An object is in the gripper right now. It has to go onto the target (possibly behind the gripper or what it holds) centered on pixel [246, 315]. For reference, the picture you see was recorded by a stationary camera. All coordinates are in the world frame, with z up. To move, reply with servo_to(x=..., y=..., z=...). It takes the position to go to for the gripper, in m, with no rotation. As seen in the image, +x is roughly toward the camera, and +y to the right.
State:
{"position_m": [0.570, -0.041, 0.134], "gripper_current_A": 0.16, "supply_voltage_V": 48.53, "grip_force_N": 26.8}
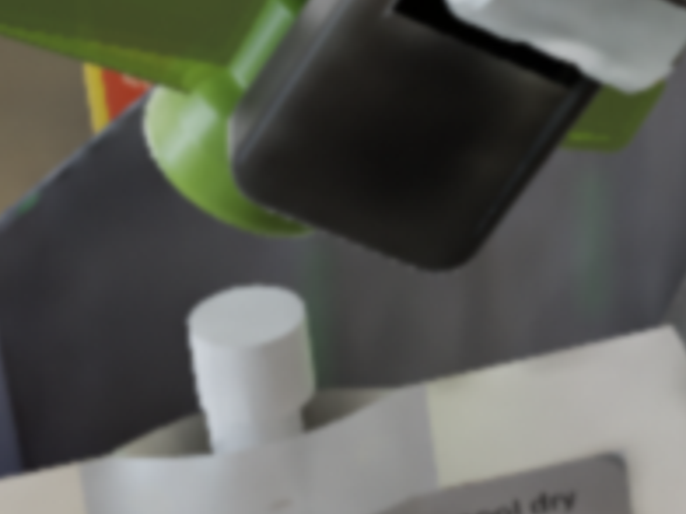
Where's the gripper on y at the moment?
-0.041
